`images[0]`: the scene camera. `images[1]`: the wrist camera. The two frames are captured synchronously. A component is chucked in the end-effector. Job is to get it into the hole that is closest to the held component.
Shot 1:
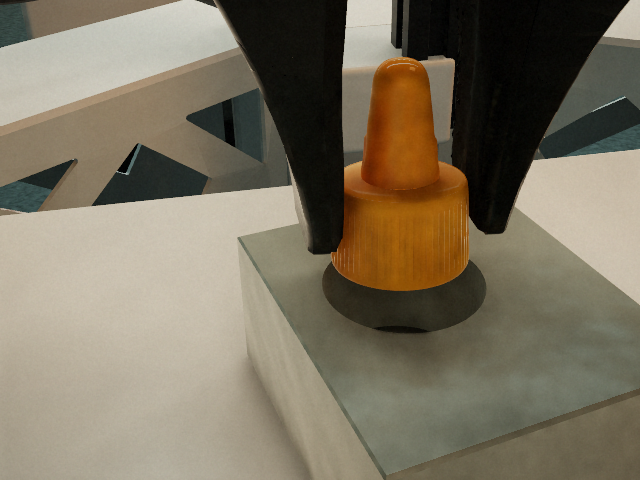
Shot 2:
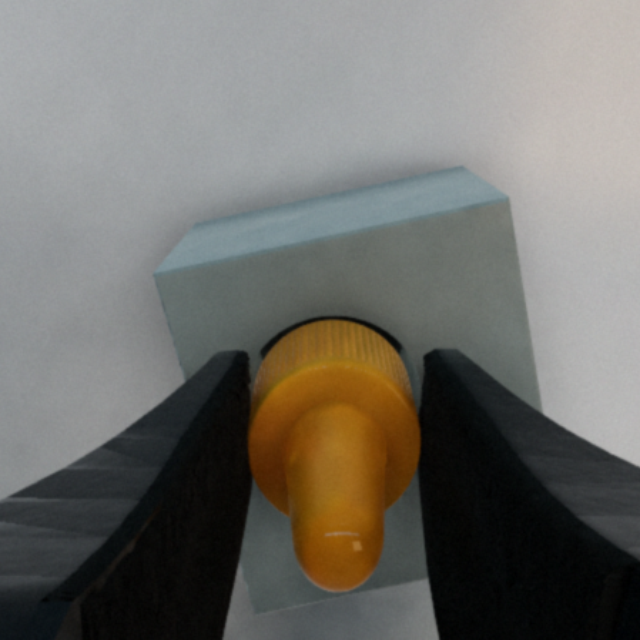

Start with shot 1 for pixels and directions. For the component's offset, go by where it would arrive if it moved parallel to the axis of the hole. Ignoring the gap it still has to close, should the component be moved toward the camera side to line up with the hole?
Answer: Yes

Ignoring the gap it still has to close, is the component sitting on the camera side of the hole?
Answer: No
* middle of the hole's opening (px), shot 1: [403, 281]
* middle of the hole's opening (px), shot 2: [332, 398]

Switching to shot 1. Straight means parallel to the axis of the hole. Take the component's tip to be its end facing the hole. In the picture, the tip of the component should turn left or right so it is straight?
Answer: left

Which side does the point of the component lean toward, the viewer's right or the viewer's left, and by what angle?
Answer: The viewer's right, 2°

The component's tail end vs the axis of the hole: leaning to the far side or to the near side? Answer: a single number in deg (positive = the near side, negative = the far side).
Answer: -6

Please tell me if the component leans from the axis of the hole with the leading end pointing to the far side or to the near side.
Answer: near side
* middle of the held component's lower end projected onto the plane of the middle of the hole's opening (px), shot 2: [331, 383]
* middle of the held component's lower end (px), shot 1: [399, 258]
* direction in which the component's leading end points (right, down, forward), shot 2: [-0.04, -0.08, 1.00]
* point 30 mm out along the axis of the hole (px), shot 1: [408, 164]
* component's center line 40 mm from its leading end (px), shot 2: [338, 532]
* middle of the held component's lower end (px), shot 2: [332, 394]
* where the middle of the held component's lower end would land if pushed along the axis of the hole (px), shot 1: [398, 273]
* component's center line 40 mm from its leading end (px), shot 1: [400, 87]
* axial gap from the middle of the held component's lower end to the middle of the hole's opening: 4.2 mm
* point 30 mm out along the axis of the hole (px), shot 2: [336, 506]
